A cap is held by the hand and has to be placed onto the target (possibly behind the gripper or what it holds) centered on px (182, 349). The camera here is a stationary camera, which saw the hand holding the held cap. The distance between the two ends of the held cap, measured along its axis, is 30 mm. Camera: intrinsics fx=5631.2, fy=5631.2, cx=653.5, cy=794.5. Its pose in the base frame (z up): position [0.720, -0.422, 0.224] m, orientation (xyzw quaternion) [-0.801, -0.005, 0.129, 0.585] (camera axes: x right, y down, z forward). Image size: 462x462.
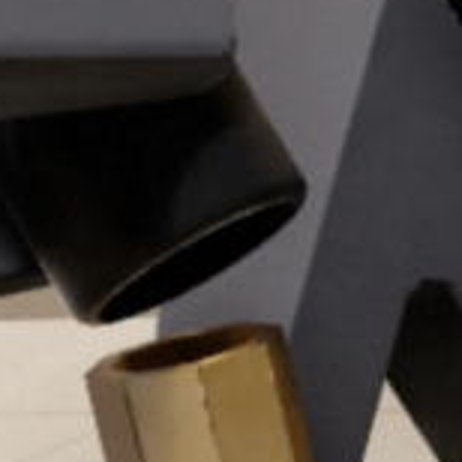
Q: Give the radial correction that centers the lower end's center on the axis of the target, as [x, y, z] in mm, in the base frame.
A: [-1.8, -0.8, 0.0]
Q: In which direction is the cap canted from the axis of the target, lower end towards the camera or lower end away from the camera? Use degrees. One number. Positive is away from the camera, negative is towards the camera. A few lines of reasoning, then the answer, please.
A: If it were straight, the cap would be seen about 80° from end-on
It's seen about 100° from end-on
Its top leans 100 - 80 = 20° away from the camera, so its lower end points towards the camera
Final answer: -20
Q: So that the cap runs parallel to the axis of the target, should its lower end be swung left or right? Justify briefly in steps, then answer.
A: Lower end at [197, 262]
10 mm back along its center line: [111, 116]
If it were straight, that would be at [158, 95]
The difference has a component of 50.5 px left
At about 17.27 px/mm, that's 50.5 / 17.27 = 2.9 mm
Its top leans asin(2.9 / 10) = 17° that way, so its lower end points right
Final answer: left
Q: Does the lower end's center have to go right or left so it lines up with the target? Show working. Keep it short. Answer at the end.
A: Lower end at [197, 262], target at [182, 349]
Gap along the axis ≈ 4.7 mm
Pushed straight on, it lands at [215, 341]
Its miss has a component of 33.5 px right
Scale that way ≈ 17.15 px/mm
Offset = 33.5 / 17.15 = 2.0 mm
Final answer: left
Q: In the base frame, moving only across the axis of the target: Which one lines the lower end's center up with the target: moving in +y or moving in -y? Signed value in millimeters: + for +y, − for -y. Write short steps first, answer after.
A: Move right ≈ -2.0 mm, along [0.96, 0.28, 0.00]
Move away from the camera ≈ -0.3 mm, along [-0.28, 0.96, 0.00]
y: -2.0 × 0.28 + -0.3 × 0.96 = -0.8 mm
Final answer: -0.8
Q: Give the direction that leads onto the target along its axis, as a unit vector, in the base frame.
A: [0.00, 0.00, -1.00]
